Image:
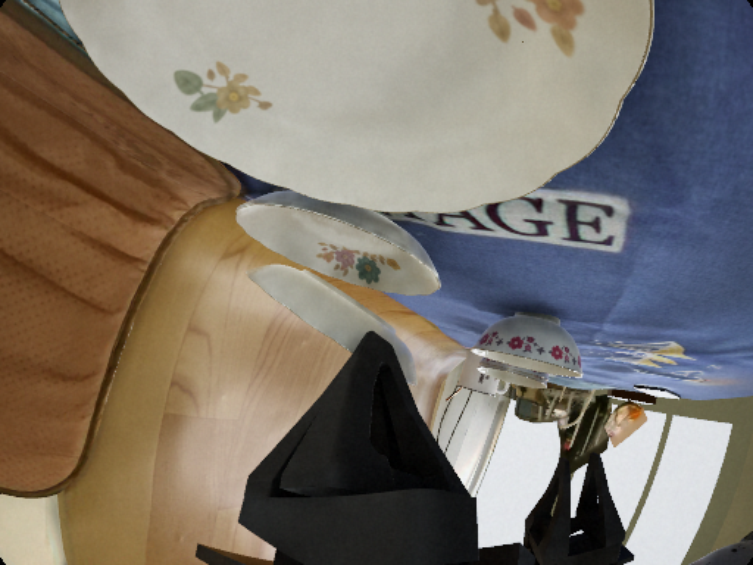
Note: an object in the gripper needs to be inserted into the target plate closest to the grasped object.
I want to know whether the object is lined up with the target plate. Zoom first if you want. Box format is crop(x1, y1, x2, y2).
crop(110, 90, 520, 500)
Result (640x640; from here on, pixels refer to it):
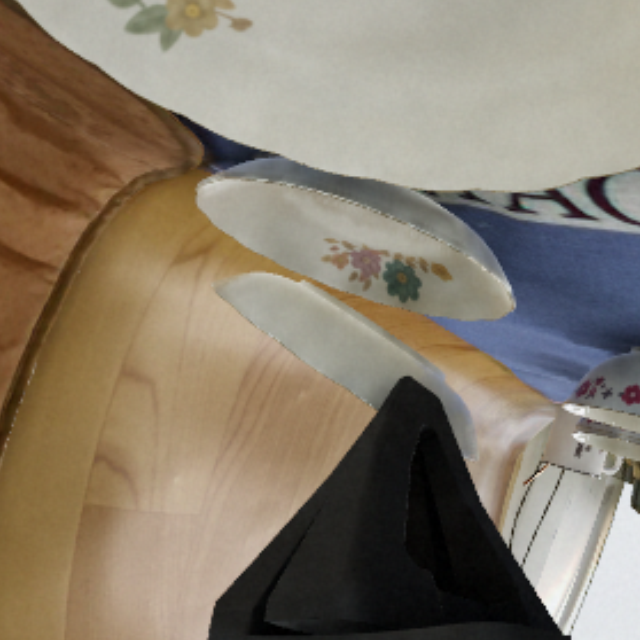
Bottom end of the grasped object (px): (373, 329)
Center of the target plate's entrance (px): (350, 261)
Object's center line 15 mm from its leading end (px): (350, 363)
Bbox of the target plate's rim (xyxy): [200, 181, 507, 317]
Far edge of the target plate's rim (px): (345, 290)
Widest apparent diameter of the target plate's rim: 326 px
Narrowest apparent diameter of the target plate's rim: 83 px
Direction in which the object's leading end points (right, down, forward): [0.54, -0.82, 0.15]
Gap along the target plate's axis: 17.2 mm
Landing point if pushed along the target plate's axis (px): (388, 285)

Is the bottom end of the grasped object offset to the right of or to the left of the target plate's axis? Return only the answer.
Right

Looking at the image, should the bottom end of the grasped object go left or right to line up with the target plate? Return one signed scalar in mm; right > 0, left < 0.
-15.7

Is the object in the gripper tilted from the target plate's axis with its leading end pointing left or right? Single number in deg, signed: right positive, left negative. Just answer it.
15

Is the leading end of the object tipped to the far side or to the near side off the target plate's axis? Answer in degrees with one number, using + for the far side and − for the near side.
-4

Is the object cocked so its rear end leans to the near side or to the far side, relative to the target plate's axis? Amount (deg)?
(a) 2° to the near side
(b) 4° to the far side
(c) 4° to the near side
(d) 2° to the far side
b

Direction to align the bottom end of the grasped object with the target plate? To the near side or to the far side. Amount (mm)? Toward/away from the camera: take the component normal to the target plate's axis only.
Hard to tell from this view: probably between 26.0 mm to the near side and 12.0 mm to the near side. I'd look again from closer, or from another side.
